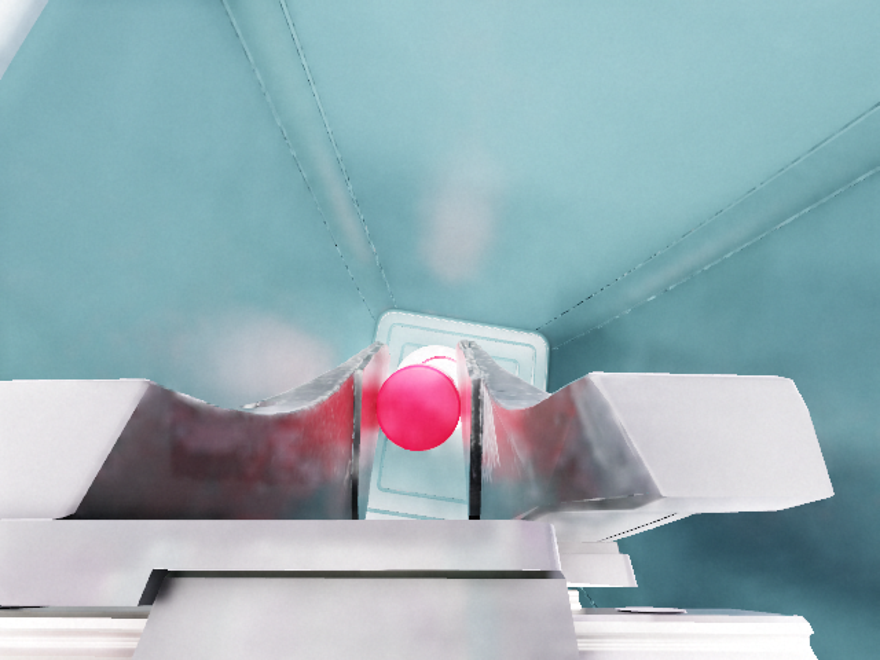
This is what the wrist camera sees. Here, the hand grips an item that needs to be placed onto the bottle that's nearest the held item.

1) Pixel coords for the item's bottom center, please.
(421, 402)
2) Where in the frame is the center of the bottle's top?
(441, 383)
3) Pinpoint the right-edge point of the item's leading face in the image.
(460, 403)
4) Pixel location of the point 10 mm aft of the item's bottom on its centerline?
(418, 406)
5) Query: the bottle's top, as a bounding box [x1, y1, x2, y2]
[417, 358, 465, 407]
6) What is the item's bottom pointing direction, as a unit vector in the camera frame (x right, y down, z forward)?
[0.03, 0.07, 1.00]
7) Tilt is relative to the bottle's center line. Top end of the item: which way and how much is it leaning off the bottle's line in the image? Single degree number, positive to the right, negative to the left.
-5°
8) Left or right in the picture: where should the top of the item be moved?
Right
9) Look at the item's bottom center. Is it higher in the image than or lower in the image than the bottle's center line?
Lower
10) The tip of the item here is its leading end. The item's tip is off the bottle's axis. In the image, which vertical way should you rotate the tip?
Down
